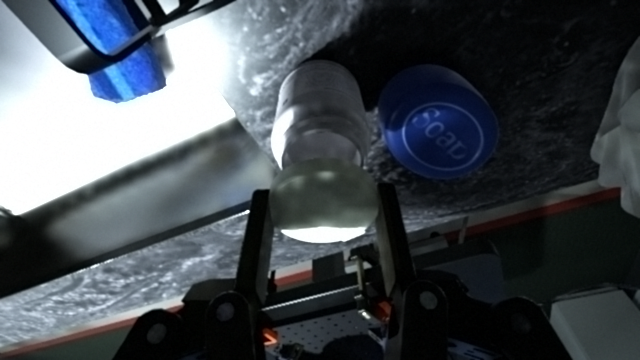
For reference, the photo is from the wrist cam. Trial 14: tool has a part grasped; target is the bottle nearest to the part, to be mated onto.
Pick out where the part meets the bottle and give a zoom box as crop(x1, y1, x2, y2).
crop(230, 100, 430, 300)
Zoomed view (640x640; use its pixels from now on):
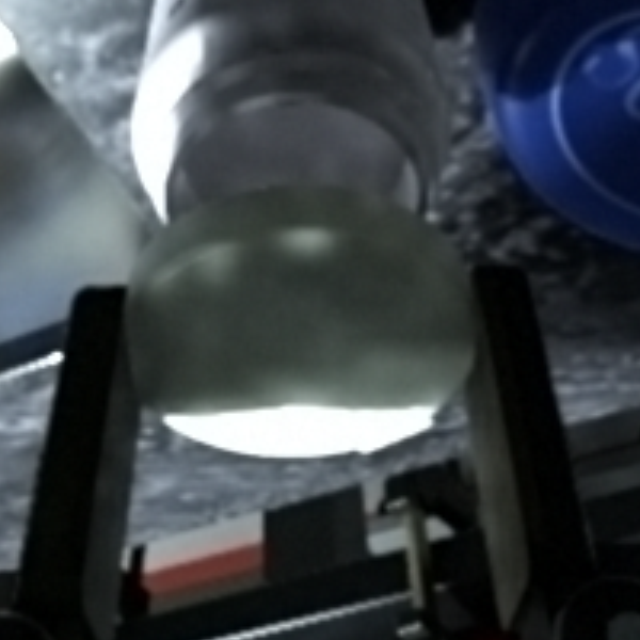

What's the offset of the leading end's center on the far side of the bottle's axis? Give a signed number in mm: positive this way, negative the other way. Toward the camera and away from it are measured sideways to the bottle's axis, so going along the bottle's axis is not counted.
1.6

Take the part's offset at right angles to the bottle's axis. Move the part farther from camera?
No

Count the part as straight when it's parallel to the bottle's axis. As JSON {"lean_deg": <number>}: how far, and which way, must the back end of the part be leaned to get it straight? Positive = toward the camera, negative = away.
{"lean_deg": 4}

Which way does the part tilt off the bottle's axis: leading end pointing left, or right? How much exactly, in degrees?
1° left

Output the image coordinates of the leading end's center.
(297, 311)

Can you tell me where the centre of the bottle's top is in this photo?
(296, 206)

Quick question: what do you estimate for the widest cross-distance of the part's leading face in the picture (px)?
346

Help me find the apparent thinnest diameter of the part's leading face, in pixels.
228

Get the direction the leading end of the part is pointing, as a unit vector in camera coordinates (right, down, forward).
[-0.03, -0.72, 0.69]

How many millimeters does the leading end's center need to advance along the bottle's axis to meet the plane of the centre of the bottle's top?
19.0 mm

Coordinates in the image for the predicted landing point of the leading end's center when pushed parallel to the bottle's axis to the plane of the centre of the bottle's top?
(294, 215)
